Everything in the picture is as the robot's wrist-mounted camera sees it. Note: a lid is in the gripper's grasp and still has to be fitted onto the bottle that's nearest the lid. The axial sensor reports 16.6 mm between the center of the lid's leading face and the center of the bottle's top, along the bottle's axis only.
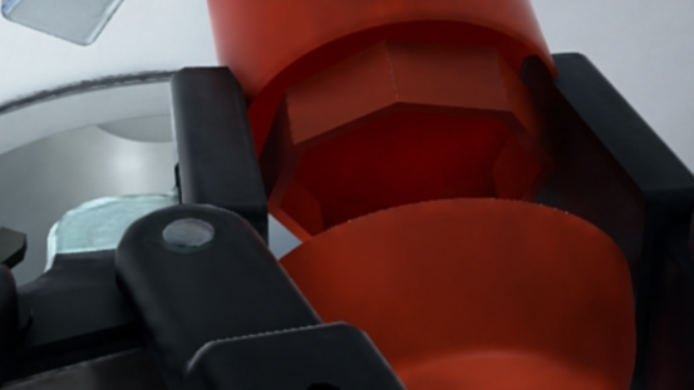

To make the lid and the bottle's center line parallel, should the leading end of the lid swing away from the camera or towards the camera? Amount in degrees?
1 degree towards

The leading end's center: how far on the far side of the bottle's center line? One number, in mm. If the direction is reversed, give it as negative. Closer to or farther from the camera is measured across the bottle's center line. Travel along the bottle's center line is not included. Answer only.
-5.2

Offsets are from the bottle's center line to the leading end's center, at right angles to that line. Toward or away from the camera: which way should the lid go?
Away from the camera
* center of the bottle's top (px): [409, 188]
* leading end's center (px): [431, 306]
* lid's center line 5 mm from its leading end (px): [441, 354]
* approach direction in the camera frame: [-0.02, -0.76, 0.65]
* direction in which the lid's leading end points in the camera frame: [-0.01, -0.75, 0.66]
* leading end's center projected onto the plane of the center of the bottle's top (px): [402, 160]
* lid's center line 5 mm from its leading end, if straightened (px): [441, 354]
